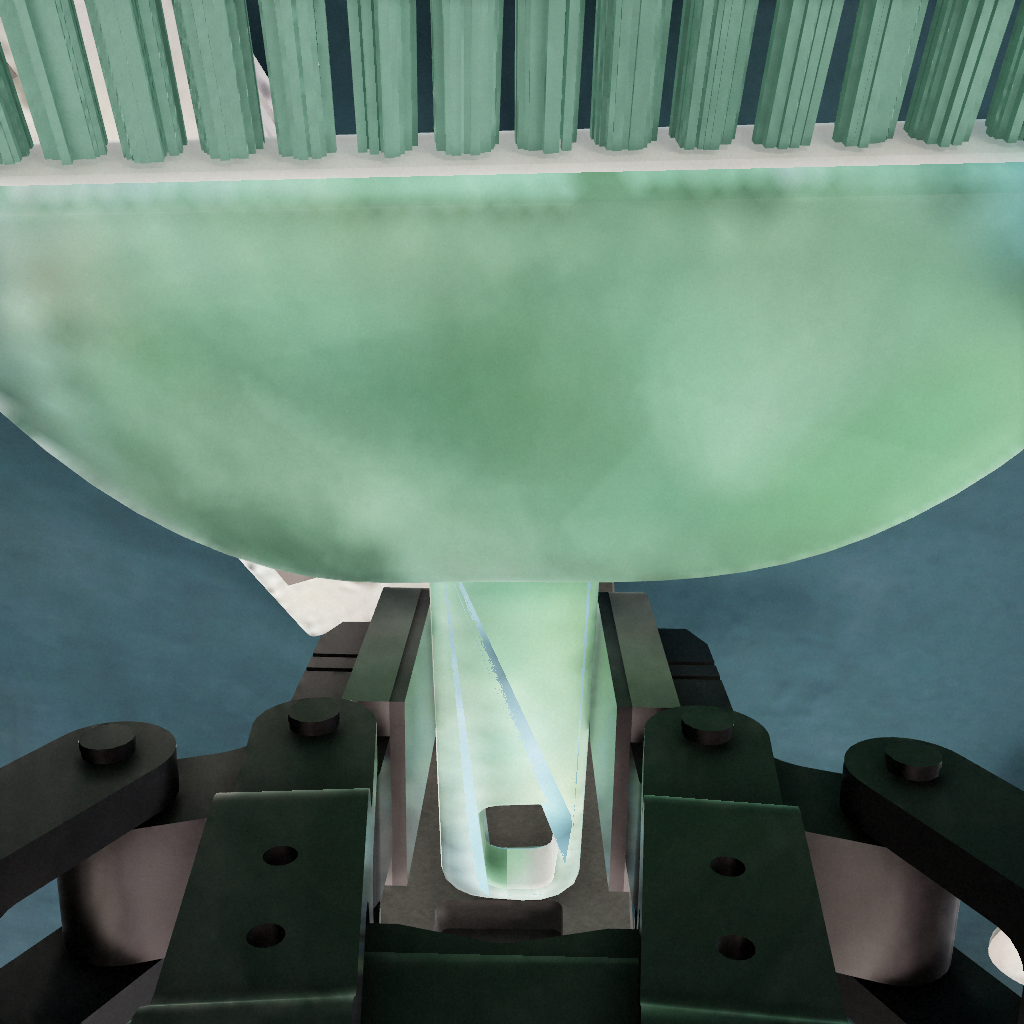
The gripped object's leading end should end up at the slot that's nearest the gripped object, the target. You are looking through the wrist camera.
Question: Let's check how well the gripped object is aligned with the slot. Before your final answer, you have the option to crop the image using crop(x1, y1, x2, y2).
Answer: crop(290, 434, 880, 1024)
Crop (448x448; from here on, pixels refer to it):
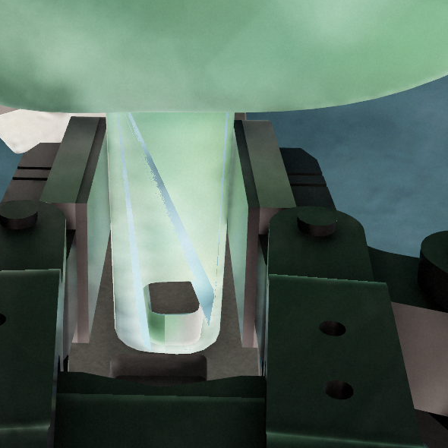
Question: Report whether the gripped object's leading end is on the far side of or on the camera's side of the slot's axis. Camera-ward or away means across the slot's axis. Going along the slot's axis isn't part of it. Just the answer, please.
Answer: Camera's side
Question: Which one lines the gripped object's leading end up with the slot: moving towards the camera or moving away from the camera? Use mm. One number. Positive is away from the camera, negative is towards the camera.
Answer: 2
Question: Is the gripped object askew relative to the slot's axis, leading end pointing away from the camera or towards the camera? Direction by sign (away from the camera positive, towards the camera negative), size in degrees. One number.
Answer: -3
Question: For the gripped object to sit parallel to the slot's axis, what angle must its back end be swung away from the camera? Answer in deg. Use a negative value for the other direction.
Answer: -3
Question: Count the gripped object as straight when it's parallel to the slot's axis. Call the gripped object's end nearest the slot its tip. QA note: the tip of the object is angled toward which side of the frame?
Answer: Left
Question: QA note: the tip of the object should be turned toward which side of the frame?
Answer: Right
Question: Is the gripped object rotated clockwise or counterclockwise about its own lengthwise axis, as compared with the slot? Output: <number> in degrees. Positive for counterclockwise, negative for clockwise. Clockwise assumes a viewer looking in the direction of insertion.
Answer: 1
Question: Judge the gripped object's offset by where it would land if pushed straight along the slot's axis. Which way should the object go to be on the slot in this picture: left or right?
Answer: left
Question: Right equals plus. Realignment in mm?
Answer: -3 mm
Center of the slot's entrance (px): (158, 373)
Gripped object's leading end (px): (168, 338)
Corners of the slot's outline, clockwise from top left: (111, 353), (206, 354), (207, 394), (108, 393)
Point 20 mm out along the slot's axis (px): (155, 331)
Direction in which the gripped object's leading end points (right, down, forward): [-0.01, 0.75, 0.66]
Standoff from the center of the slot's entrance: 20 mm
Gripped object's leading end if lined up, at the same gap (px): (155, 331)
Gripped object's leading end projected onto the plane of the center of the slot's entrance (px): (170, 380)
